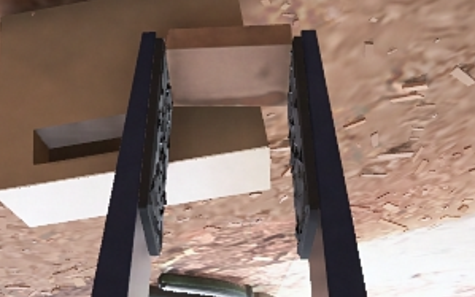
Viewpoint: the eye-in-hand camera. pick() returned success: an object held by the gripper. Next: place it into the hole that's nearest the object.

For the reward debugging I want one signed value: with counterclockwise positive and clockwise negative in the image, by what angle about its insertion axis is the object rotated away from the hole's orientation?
-10°
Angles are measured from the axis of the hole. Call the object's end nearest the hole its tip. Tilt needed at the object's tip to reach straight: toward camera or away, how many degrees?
Away, 12°
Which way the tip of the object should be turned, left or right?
It should be turned to the right.
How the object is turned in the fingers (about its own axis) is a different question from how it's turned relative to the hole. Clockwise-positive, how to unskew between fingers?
-2°
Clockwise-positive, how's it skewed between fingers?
+2°
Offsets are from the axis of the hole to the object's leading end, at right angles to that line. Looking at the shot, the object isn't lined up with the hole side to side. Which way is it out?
Right
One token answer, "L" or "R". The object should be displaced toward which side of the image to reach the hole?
L
